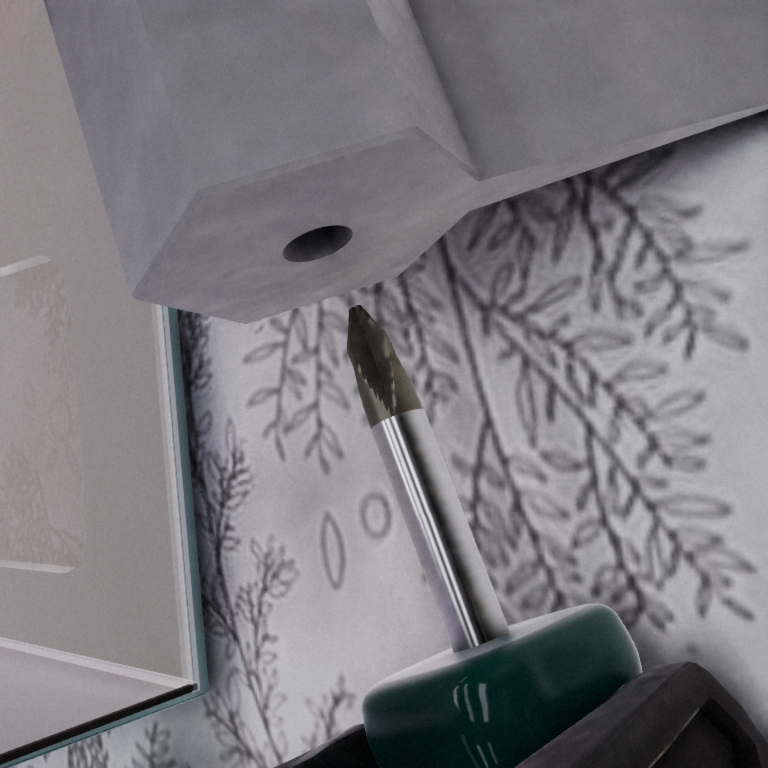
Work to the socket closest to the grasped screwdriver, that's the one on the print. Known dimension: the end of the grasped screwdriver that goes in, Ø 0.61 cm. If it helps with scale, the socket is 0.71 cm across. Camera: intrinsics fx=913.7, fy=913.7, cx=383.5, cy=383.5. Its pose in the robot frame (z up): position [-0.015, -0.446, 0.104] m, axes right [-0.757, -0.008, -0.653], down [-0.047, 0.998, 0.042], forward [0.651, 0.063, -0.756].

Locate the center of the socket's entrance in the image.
(317, 244)
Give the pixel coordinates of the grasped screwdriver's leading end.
(355, 308)
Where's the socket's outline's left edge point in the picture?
(282, 256)
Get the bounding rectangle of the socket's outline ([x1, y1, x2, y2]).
[282, 225, 352, 262]
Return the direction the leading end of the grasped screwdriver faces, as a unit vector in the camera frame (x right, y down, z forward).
[-0.35, -0.91, 0.22]
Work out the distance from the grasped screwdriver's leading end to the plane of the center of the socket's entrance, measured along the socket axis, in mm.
2.8 mm
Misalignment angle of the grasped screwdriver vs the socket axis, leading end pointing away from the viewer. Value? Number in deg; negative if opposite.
-1
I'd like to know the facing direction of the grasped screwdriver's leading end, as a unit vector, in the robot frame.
[0.45, -0.89, 0.02]
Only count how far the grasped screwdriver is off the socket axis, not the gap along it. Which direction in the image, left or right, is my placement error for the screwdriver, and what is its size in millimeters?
Right, 1.4 mm
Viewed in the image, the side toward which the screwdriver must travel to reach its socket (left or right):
Left
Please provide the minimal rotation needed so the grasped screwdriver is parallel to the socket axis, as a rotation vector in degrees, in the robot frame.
[1, 1, 0]
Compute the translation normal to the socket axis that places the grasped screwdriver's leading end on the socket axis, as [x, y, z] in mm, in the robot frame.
[-6.7, -3.3, 11.2]
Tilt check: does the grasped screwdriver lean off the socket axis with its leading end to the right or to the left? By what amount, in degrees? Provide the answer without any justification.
left, 1°
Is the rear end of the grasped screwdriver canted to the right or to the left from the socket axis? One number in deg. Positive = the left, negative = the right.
-1
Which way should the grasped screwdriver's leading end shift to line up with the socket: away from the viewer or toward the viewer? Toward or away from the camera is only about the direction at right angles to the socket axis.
toward
